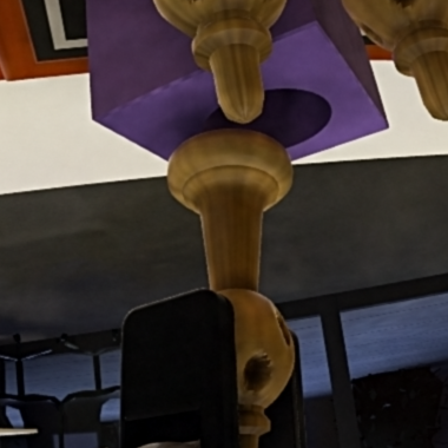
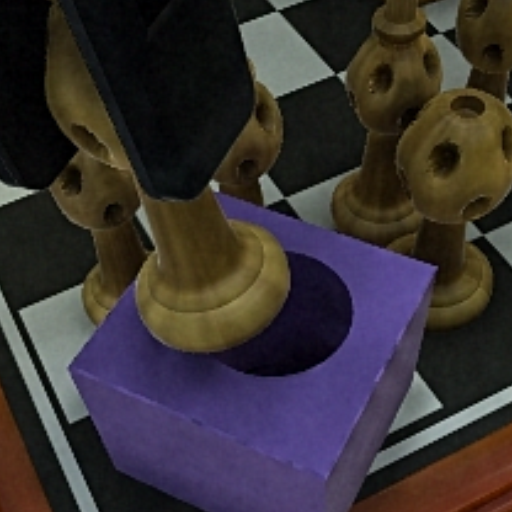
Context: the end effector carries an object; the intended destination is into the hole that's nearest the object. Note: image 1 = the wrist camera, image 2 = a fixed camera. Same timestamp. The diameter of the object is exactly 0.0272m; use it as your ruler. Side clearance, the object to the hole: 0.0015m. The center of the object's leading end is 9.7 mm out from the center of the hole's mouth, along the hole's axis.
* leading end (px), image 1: [229, 163]
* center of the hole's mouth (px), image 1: [267, 124]
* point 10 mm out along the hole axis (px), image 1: [275, 162]
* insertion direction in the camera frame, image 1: [-0.14, -0.95, 0.29]
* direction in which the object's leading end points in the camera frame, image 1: [-0.02, -0.90, 0.44]
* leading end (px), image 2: [216, 295]
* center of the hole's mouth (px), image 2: [273, 310]
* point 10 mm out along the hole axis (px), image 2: [271, 275]
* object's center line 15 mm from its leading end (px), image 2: [190, 232]
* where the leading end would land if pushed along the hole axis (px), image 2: [222, 328]
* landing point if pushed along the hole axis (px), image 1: [223, 125]
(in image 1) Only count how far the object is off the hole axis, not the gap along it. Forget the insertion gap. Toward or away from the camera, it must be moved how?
Away from the camera
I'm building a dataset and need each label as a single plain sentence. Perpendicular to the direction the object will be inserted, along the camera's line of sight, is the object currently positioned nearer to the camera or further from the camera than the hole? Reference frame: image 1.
It is positioned nearer to the camera.
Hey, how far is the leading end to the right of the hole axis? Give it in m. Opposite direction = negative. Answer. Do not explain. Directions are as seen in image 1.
-0.010
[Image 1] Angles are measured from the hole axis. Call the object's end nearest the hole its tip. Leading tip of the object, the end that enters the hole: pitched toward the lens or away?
Away
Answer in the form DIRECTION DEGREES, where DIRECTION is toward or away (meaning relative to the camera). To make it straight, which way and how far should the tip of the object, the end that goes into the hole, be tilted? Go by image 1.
toward 9
